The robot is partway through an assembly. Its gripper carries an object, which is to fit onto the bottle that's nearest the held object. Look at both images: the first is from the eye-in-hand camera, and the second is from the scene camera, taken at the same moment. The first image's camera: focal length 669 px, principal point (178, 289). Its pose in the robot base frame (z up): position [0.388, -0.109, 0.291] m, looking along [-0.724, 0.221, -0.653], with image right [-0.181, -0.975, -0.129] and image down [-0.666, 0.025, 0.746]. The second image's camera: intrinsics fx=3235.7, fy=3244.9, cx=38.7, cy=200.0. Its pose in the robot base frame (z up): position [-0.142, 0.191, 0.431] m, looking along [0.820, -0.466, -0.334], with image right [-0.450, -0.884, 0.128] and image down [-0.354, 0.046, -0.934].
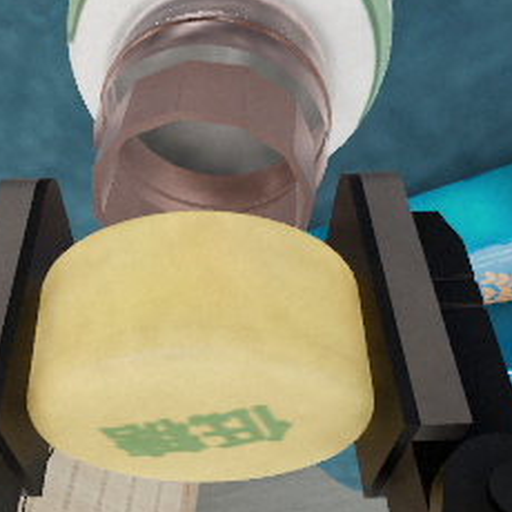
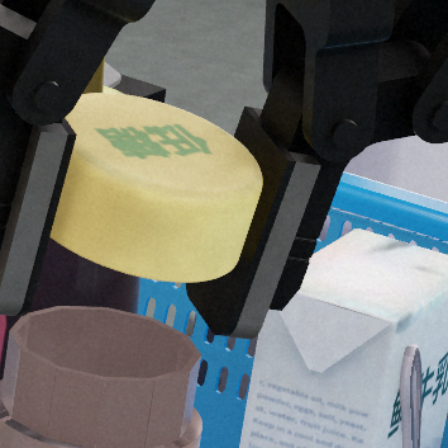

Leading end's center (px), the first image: (198, 309)
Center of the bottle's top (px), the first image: (199, 207)
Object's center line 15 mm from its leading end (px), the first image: (199, 418)
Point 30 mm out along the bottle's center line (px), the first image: (174, 367)
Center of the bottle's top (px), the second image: (105, 342)
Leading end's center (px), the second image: (130, 225)
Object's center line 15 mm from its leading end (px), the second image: (154, 151)
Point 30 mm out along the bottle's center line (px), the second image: (128, 186)
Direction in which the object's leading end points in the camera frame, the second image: [-0.27, 0.87, 0.41]
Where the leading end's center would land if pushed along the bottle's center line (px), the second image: (113, 338)
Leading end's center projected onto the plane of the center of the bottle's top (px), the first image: (214, 199)
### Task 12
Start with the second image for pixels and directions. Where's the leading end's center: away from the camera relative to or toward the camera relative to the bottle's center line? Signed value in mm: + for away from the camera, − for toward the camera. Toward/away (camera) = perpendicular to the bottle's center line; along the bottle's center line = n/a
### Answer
2.5
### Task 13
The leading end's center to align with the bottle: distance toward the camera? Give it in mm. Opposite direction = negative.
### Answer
2.5
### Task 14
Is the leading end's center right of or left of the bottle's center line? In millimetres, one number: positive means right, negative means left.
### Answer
1.3
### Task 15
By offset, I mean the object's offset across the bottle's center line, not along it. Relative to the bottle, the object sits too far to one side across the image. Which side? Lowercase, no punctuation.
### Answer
right
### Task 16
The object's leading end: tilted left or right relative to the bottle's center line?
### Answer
Left
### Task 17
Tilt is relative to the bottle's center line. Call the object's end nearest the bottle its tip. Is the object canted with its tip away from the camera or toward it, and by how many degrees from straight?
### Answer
Tip away from the camera, 5°
